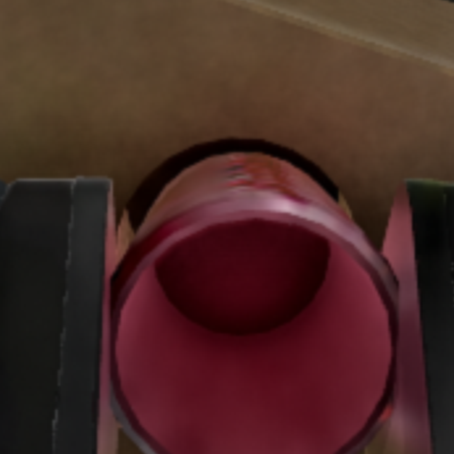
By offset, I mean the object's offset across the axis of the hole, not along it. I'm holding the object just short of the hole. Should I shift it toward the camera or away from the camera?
I should shift it away from the camera.
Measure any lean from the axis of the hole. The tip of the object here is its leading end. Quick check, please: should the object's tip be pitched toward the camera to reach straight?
Yes
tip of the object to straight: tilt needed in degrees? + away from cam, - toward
-6°
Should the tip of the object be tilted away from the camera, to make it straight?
No
